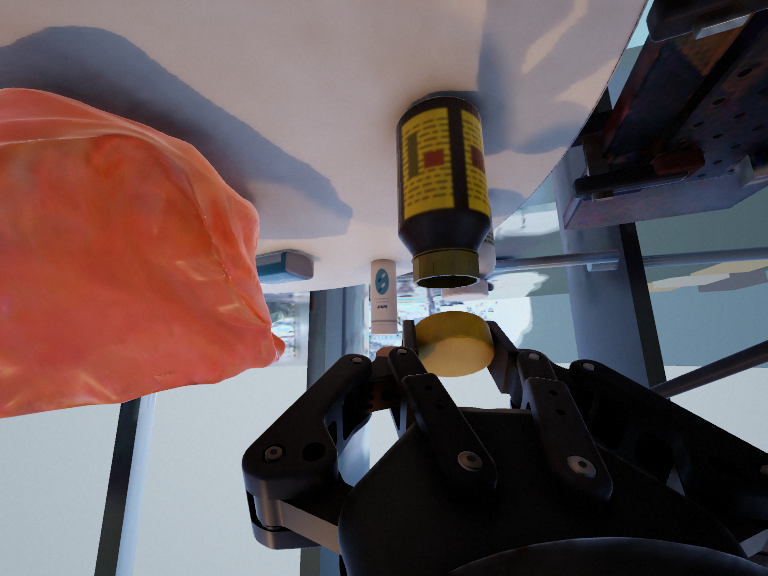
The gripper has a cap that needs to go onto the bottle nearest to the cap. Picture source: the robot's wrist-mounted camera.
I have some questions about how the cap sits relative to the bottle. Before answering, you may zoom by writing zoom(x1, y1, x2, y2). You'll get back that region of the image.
zoom(390, 240, 530, 380)
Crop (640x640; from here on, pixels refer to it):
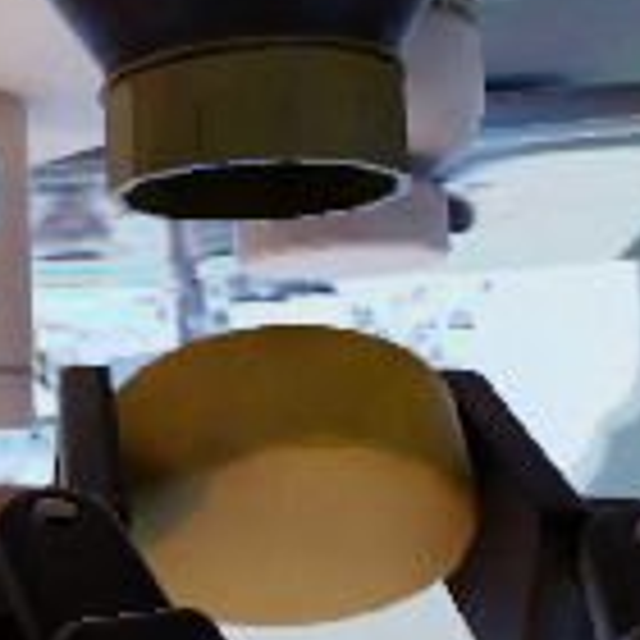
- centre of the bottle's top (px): (257, 196)
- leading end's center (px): (271, 425)
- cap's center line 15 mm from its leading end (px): (286, 537)
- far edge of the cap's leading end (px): (282, 514)
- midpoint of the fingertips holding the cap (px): (259, 430)
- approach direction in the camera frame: [-0.02, -0.98, 0.20]
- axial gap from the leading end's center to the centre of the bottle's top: 27.3 mm
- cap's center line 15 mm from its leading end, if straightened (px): (278, 554)
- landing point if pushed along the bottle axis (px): (257, 202)

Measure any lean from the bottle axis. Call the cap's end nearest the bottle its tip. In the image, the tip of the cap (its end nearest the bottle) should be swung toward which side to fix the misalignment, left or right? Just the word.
right

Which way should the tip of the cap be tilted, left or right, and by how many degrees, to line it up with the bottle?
Right, 4 degrees

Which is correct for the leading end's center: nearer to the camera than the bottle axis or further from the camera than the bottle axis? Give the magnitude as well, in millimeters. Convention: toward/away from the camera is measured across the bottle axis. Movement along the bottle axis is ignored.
Hard to tell from this view: probably between 3.0 mm nearer and 8.0 mm further. I'd look again from closer, or from another side.

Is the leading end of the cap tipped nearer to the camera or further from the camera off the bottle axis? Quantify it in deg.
further, 31°
